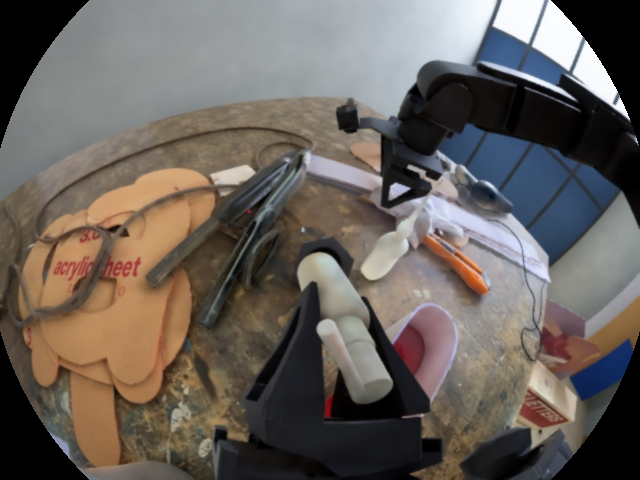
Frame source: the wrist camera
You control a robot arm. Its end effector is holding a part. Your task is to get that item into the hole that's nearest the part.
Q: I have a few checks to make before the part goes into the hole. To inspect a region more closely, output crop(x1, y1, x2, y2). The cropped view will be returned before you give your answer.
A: crop(230, 210, 420, 400)
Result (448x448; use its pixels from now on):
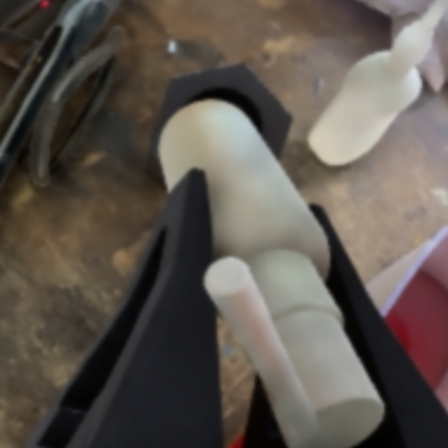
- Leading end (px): (206, 143)
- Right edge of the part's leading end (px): (253, 140)
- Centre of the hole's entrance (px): (221, 133)
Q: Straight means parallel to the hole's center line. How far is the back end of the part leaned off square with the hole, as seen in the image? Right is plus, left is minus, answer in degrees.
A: 8°
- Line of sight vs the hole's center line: 8°
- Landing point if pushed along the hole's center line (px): (204, 138)
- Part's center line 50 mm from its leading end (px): (242, 223)
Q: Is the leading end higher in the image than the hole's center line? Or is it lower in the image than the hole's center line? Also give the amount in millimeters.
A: Lower, 1.8 mm
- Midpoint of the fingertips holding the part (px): (248, 196)
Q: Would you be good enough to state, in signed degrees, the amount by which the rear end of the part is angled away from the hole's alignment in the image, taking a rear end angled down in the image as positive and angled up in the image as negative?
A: +17°
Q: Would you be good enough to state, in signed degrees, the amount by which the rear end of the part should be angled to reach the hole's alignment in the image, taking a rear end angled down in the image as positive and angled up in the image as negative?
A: -17°
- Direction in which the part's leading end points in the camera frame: [-0.19, -0.29, 0.94]
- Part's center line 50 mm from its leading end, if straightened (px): (216, 170)
